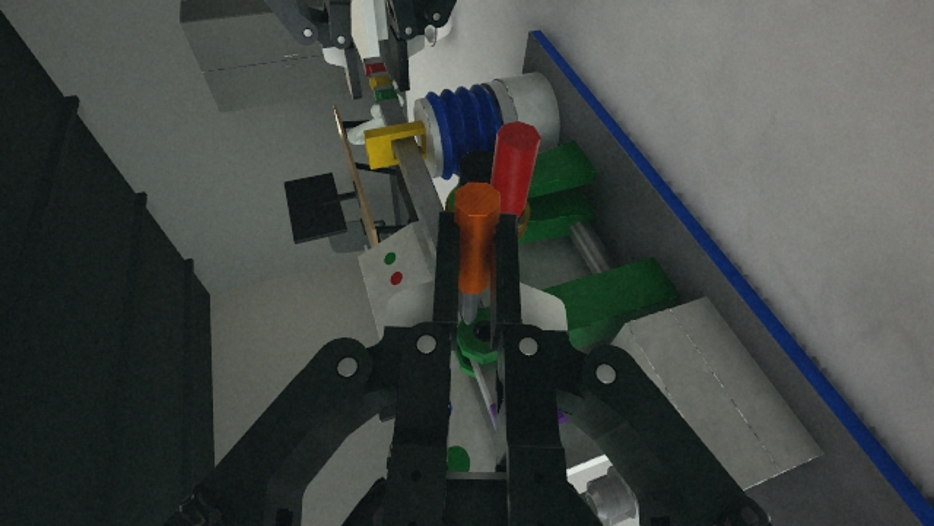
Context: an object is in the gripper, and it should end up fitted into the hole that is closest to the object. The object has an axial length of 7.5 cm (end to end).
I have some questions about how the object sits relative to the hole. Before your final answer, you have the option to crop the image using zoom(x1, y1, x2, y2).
zoom(400, 250, 550, 400)
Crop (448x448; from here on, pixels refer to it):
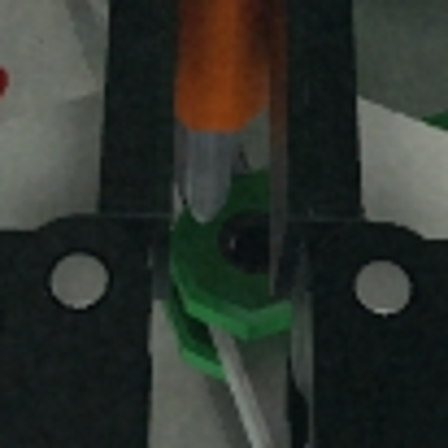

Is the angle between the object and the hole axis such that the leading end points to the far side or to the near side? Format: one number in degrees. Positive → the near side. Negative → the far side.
0

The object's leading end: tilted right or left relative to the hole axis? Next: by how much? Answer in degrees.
1 degree right

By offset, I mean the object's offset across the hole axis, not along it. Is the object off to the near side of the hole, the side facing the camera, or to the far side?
near

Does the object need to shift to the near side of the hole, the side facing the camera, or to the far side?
far
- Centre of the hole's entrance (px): (253, 241)
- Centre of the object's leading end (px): (204, 213)
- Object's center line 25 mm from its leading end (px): (211, 120)
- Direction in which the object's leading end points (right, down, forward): [-0.03, 0.57, 0.82]
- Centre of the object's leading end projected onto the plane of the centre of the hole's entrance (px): (199, 252)
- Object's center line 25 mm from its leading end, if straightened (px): (216, 121)
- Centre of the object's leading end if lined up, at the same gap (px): (260, 202)
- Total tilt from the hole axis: 1 degree
